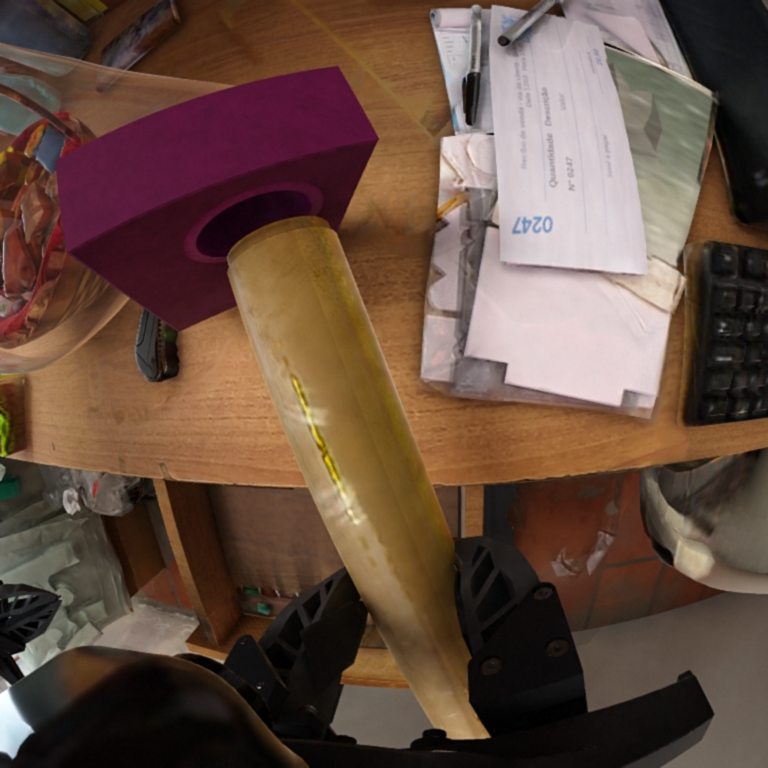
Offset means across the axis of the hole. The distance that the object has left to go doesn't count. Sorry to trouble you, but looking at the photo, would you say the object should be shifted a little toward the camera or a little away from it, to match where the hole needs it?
toward
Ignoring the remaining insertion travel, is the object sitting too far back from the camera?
Yes.
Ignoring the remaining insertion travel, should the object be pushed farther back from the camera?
No.
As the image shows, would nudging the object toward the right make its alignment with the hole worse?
Yes
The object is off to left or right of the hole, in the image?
Right
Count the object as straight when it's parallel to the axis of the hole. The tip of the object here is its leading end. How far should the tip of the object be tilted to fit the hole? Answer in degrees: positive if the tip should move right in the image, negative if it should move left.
-2.6°
